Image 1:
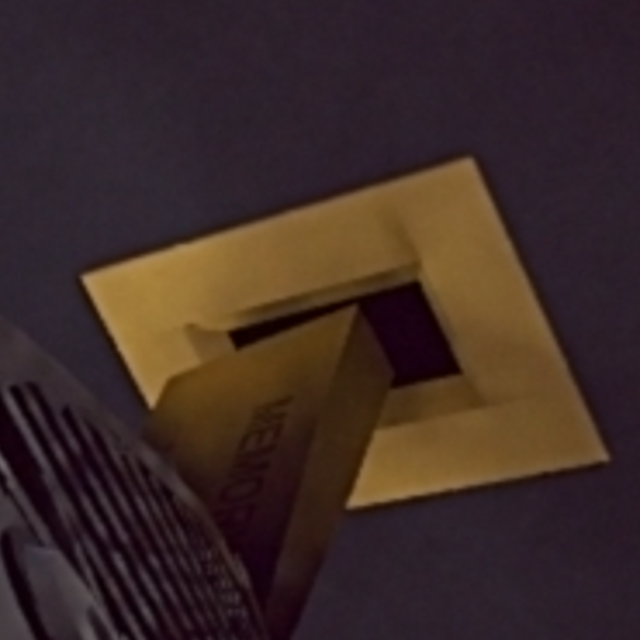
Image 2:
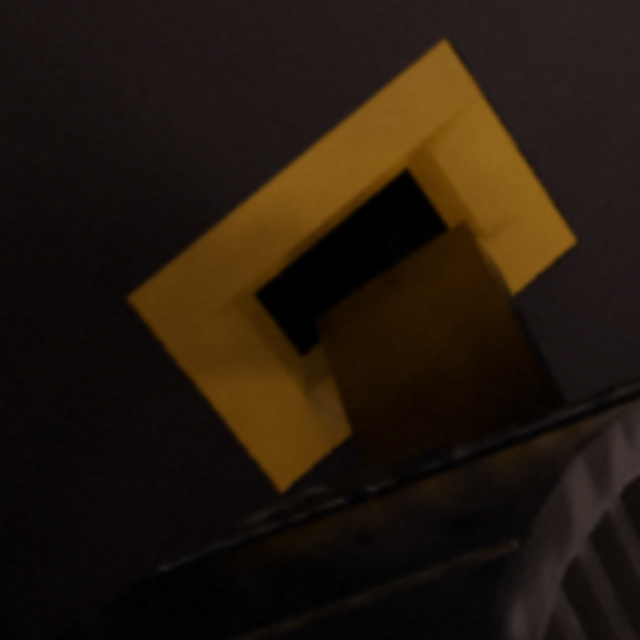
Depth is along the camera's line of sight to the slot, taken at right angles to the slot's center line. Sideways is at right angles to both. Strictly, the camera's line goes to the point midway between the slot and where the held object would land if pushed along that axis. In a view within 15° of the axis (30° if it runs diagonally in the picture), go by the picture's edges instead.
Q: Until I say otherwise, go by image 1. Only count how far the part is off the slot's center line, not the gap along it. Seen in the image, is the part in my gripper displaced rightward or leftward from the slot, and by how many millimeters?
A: Leftward, 2 mm
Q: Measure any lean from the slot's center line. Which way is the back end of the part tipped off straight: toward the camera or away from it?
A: The back end is tipped toward the camera.
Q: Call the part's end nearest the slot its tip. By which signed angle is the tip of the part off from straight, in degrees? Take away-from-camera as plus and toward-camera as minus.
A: +12.8°
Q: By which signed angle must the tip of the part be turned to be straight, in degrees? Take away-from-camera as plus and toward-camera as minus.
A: -12.8°
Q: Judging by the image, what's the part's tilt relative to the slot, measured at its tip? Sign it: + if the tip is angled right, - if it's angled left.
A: -9.0°
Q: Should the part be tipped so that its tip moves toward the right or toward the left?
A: Its tip should move toward the right.
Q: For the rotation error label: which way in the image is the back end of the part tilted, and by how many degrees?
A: Right, 9.0°
